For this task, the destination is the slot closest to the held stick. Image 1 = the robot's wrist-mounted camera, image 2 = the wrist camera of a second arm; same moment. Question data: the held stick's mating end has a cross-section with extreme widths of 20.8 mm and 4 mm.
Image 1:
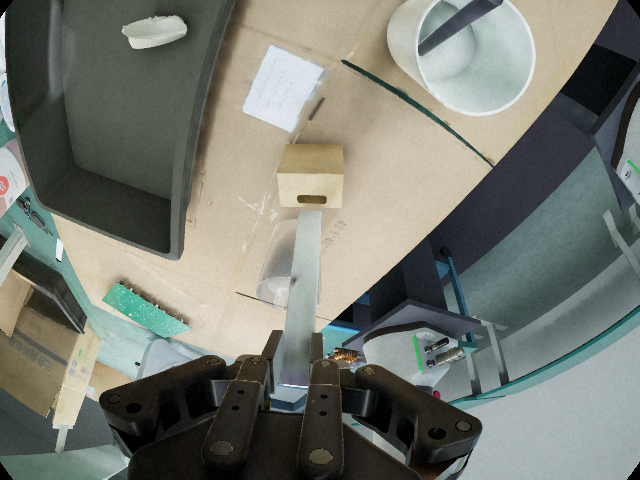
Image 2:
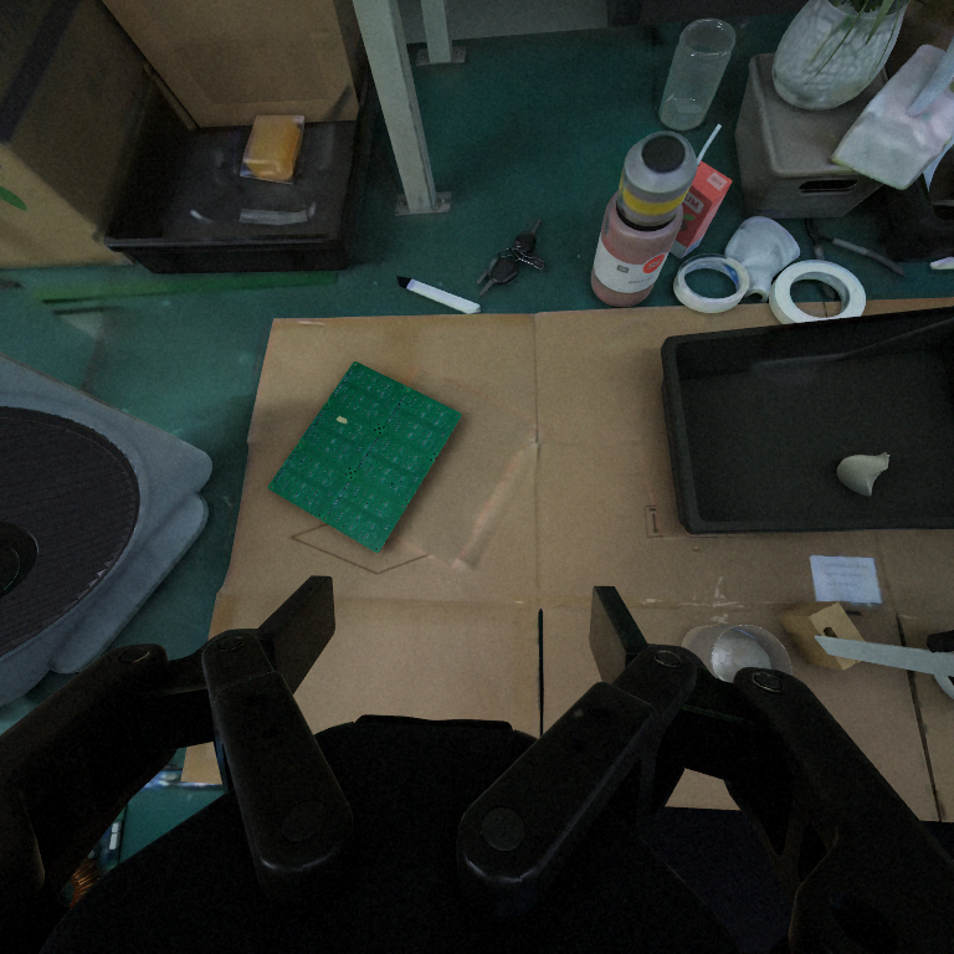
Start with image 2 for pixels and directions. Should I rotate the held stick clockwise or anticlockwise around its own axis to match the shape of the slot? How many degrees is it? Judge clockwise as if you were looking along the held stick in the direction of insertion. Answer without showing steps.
6° clockwise
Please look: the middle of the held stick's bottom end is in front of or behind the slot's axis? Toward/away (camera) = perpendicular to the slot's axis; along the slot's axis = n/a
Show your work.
Image 2: leading end at (822,644), slot at (834,640)
Image 1: leading end at (310,212), slot at (311,199)
Let g be the gap along the axis, d the offset away from image 2's camera, and s the offset downward in image 2
s ≈ 5.9 mm
In image 2 it looks -9.6 mm out along the axis: 0.55 g + 0.84 d - 0.01 s = -9.6
In image 1 it looks 11.8 mm out along the axis: 0.61 g - 0.71 d + 0.34 s = 11.8
Solving: g = 1.6 mm, d = -12.4 mm
Answer: In front
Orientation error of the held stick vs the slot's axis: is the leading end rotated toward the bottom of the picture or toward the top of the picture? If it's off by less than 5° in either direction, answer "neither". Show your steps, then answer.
Leading end at (822,644)
50 mm back along its center line: (859,650)
If it were straight, that would be at (860,649)
The difference has a component of 0.5 px toward the bottom of the picture
At about 1.19 px/mm, that's 0.5 / 1.19 = 0.4 mm
Its rear end leans asin(0.4 / 50) = 0° that way
Answer: neither
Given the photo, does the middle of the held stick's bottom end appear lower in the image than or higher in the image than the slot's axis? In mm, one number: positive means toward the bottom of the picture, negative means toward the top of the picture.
5.9
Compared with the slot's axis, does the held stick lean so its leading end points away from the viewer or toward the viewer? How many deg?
1° away
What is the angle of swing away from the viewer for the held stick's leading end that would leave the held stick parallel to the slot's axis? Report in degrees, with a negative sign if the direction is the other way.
-1
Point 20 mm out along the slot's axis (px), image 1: (310,214)
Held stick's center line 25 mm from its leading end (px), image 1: (308,232)
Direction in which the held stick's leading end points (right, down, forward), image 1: [0.05, -0.74, 0.68]
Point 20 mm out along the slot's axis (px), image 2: (848,641)
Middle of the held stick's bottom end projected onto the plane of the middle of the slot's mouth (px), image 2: (821,644)
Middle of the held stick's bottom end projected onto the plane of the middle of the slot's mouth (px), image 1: (310,211)
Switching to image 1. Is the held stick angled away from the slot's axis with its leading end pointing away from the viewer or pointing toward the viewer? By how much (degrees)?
1° toward
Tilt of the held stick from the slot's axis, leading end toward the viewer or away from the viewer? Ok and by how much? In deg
1° toward
